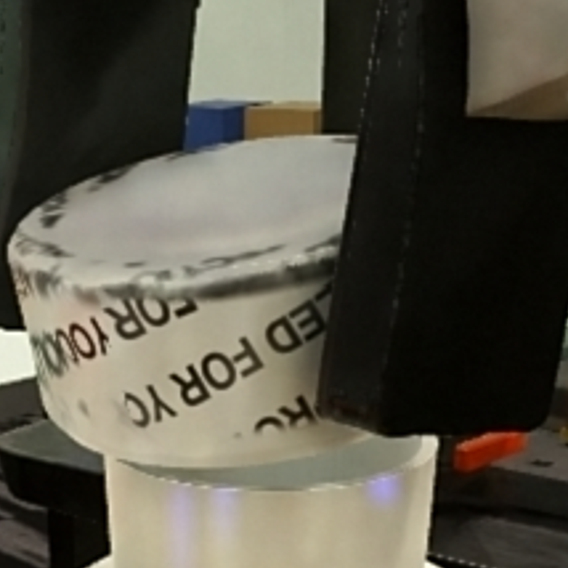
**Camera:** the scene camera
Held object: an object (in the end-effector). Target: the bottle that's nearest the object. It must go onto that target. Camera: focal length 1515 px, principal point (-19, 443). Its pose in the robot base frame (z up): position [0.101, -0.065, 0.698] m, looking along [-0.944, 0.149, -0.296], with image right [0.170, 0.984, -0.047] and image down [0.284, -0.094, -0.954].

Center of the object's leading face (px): (250, 379)
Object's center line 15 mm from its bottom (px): (229, 225)
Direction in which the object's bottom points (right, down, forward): [0.20, 0.89, 0.42]
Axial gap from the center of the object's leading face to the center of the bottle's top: 6.1 mm
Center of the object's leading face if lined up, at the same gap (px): (267, 374)
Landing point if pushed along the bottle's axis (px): (250, 441)

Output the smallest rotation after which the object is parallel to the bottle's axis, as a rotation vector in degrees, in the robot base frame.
[-10, -6, 0]

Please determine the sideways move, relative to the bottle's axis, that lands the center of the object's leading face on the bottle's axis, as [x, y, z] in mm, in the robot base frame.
[-1.0, 2.0, 0.0]

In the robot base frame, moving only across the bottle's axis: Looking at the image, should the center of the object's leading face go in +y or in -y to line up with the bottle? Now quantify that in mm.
+y, 2.0 mm

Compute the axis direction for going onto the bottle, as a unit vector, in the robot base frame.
[0.00, 0.00, -1.00]

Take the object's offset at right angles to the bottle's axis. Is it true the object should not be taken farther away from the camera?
No

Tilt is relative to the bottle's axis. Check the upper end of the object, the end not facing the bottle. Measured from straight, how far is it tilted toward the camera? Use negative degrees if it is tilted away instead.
9°

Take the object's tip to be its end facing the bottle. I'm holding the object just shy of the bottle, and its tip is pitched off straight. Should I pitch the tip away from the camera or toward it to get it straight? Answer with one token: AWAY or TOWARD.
TOWARD
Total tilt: 12°
